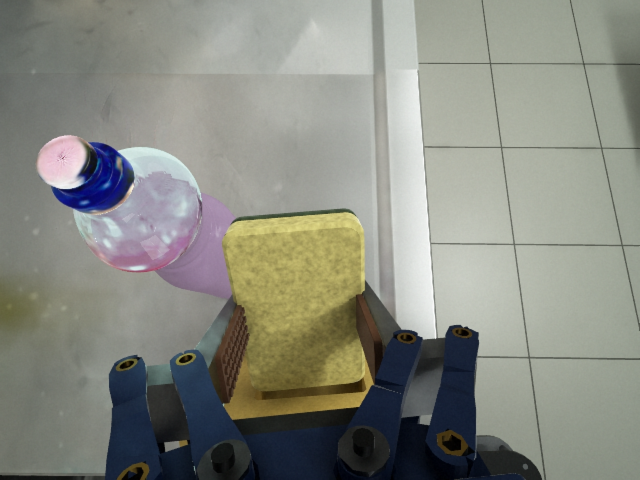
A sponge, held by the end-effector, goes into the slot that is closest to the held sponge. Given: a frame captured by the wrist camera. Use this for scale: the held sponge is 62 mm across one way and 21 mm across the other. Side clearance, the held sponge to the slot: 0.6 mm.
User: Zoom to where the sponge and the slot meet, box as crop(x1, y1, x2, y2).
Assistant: crop(180, 170, 450, 440)
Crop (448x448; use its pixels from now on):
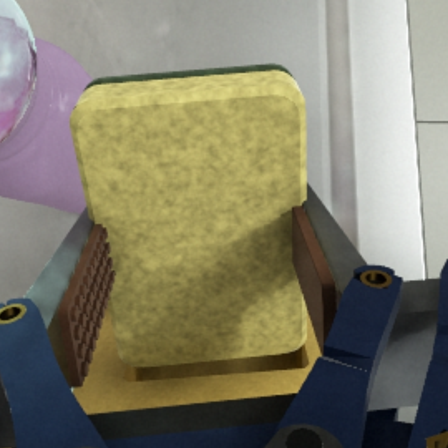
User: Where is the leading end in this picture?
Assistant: (214, 339)
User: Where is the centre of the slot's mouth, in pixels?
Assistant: (216, 353)
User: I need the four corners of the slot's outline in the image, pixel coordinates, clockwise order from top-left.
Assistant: (132, 340), (300, 327), (310, 367), (121, 382)
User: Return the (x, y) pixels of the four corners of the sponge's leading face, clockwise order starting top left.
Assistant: (135, 324), (290, 310), (300, 355), (129, 372)
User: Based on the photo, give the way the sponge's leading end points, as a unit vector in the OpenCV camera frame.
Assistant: [0.06, 0.91, 0.41]
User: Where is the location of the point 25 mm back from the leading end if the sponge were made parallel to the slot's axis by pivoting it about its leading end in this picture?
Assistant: (208, 273)
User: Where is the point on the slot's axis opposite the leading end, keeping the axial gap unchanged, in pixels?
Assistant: (215, 335)
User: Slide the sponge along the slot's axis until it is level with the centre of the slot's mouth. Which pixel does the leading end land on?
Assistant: (215, 357)
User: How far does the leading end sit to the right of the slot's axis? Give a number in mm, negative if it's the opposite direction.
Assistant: -0.5
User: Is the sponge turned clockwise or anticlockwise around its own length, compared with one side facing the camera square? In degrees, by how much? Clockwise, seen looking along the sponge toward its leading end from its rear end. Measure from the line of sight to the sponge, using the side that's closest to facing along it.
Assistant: 3° clockwise
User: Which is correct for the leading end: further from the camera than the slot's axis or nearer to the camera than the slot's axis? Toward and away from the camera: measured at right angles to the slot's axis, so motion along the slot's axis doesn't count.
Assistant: nearer
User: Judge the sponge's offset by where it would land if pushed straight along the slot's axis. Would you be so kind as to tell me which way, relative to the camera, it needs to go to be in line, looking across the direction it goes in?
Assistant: Away from the camera
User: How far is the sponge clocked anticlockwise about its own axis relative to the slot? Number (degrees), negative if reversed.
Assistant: 1
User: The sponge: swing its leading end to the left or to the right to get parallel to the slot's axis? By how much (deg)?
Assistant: 1° left
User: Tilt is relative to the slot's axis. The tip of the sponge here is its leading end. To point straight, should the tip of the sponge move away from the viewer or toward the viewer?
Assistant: toward
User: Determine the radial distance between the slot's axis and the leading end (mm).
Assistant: 2.2
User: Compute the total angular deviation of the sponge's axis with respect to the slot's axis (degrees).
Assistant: 12
